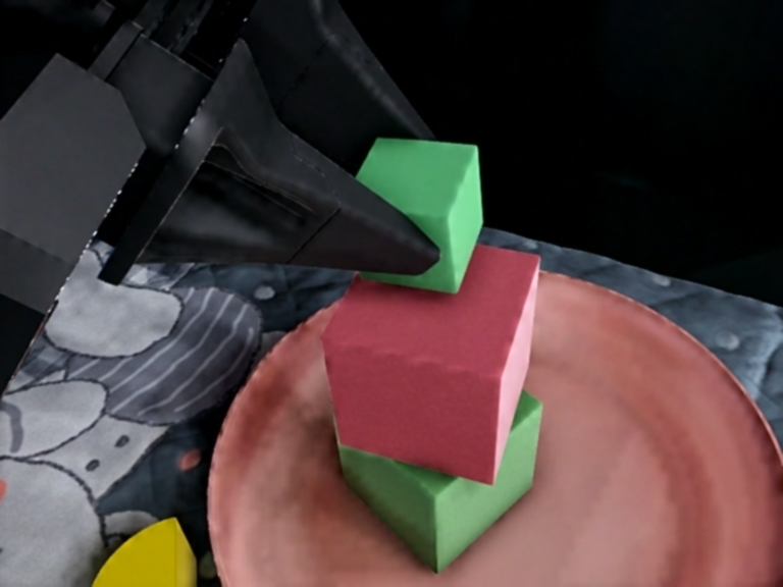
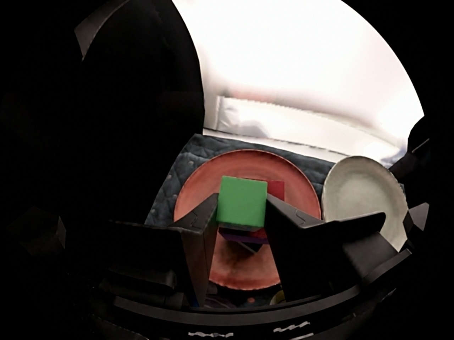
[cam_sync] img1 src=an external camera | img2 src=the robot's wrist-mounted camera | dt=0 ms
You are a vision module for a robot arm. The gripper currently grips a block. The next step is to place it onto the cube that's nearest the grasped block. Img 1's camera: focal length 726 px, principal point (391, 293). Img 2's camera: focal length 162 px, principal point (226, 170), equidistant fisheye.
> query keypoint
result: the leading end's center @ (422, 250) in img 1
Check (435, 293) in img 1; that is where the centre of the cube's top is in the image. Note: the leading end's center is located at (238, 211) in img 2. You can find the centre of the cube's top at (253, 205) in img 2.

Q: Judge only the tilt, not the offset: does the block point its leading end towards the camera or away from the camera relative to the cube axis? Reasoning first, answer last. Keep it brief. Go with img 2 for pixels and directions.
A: If it were straight, the block would be seen about 17° from end-on
It's seen about 14° from end-on
Its top leans 17 - 14 = 3° towards the camera, so its leading end points away from the camera
Answer: away

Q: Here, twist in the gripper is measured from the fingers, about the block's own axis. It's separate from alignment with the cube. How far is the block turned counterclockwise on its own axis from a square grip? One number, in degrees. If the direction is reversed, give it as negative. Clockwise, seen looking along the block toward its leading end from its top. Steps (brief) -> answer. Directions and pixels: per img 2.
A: Across its leading end, its midline runs from (219, 208) to (257, 213)
Square in the fingers, that would run from (219, 211) to (257, 210)
So it's rolled about 9° clockwise
Answer: -9

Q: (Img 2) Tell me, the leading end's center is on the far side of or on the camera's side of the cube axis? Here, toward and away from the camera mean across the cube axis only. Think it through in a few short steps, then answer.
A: Img 2: leading end at (238, 211), cube at (253, 205)
Img 1: leading end at (422, 250), cube at (435, 293)
Let g be the gap along the axis, d the offset away from img 2's camera, and s the offset to the right in img 2
s ≈ -11.8 mm
In img 2 it looks -5.6 mm out along the axis: 0.32 g + 0.94 d + 0.13 s = -5.6
In img 1 it looks 12.4 mm out along the axis: 0.73 g - 0.15 d - 0.66 s = 12.4
Solving: g = 5.1 mm, d = -6.1 mm
Answer: camera's side

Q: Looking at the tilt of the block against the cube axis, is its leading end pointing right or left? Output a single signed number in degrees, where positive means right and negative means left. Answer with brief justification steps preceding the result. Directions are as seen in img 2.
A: Leading end at (238, 211)
20 mm back along its center line: (241, 204)
If it were straight, that would be at (237, 202)
The difference has a component of 3.7 px right
At about 1.56 px/mm, that's 3.7 / 1.56 = 2.4 mm
Its top leans asin(2.4 / 20) = 7° that way, so its leading end points left
Answer: -7

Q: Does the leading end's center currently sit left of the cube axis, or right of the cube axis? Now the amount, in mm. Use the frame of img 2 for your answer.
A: 11.8 mm left

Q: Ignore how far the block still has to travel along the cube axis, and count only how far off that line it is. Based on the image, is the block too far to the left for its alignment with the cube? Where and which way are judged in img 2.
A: Yes
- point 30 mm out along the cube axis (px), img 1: (433, 206)
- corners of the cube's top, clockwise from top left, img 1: (382, 226), (541, 254), (501, 378), (318, 336)
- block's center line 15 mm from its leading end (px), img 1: (416, 212)
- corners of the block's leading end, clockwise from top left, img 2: (222, 190), (258, 195), (255, 232), (216, 226)
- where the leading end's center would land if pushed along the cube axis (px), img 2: (238, 213)
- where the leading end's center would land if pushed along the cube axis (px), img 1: (423, 264)
